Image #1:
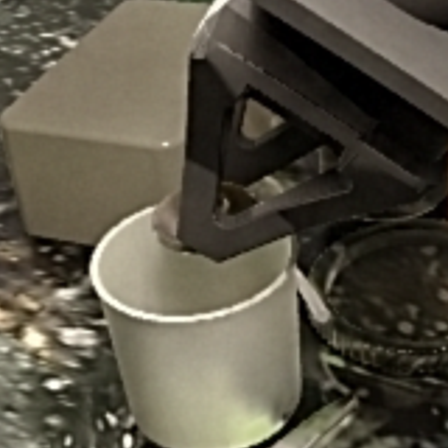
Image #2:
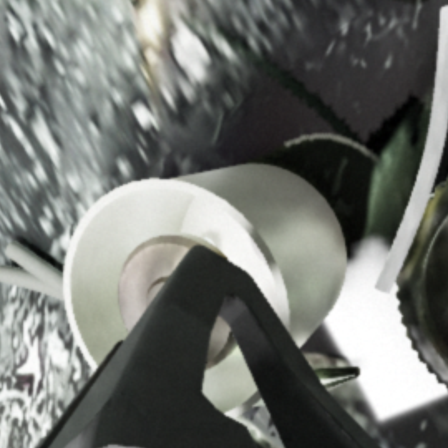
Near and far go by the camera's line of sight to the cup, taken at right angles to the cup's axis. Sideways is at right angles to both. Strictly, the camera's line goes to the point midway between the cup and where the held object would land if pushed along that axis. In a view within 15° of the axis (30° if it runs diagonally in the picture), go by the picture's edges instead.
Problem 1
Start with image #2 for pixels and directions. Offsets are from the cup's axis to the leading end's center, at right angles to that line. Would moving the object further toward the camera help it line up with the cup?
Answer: No
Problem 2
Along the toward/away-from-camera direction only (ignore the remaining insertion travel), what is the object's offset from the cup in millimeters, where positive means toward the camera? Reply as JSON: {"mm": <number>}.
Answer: {"mm": 8.6}
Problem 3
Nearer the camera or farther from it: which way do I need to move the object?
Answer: Farther from it.
